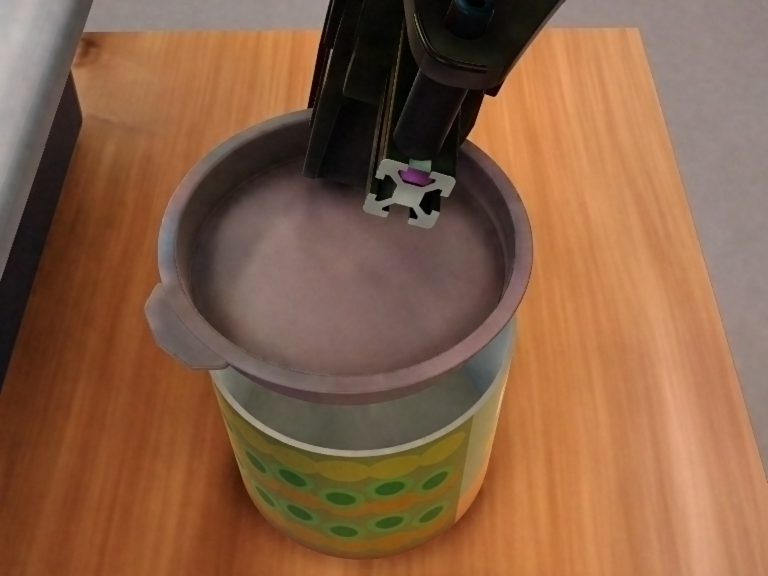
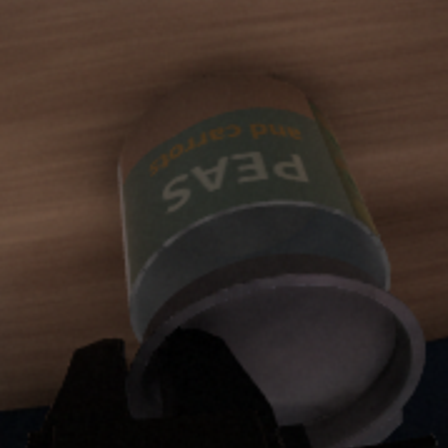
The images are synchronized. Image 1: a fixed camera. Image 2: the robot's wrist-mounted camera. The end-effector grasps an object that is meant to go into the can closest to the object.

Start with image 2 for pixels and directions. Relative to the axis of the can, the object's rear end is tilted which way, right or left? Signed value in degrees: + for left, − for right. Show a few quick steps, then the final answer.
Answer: Leading end at (270, 351)
10 mm back along its center line: (278, 383)
If it were straight, that would be at (279, 384)
The difference has a component of 0.2 px left
At about 4.59 px/mm, that's 0.2 / 4.59 = 0.0 mm
Its rear end leans asin(0.0 / 10) = 0° that way
Answer: 0
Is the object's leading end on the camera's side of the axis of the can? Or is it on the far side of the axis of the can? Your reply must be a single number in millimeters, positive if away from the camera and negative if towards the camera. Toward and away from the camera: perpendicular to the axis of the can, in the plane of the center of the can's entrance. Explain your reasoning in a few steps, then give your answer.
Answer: Image 2: leading end at (270, 351), can at (262, 302)
Image 1: leading end at (347, 266), can at (358, 312)
Let g be the gap along the axis, d the offset away from image 2's camera, and s the offset to the right in image 2
s ≈ -0.9 mm
In image 2 it looks 11.3 mm out along the axis: 0.73 g + 0.68 d = 11.3
In image 1 it looks -1.8 mm across the axis (right is positive): -1.0 d + 0.05 s = -1.8
Solving: g = 13.8 mm, d = 1.8 mm
Answer: 1.8
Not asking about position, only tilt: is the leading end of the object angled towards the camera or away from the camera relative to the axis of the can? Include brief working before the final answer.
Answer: If it were straight, the object would be seen about 50° from end-on
It's seen about 49° from end-on
Its rear end leans 50 - 49 = 1° towards the camera, so its leading end points away from the camera
Answer: Away
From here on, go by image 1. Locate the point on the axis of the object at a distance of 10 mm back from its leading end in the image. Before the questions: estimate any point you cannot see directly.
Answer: (347, 232)
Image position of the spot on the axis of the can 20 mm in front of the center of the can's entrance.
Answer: (356, 249)
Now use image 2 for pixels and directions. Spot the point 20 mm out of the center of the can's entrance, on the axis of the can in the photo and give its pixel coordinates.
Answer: (278, 365)
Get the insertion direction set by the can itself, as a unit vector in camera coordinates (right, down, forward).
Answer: [-0.15, -0.49, 0.86]
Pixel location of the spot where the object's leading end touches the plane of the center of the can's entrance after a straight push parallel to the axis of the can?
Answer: (260, 308)
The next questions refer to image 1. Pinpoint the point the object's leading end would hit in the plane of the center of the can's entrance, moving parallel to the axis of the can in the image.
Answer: (349, 309)
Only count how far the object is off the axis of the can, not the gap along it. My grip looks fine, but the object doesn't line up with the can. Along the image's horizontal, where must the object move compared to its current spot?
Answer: To the right of it.
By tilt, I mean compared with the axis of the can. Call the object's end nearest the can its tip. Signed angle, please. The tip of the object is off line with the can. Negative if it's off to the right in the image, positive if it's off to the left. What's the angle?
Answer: 2°
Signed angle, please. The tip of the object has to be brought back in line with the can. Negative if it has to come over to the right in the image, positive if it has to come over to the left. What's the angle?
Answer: -2°
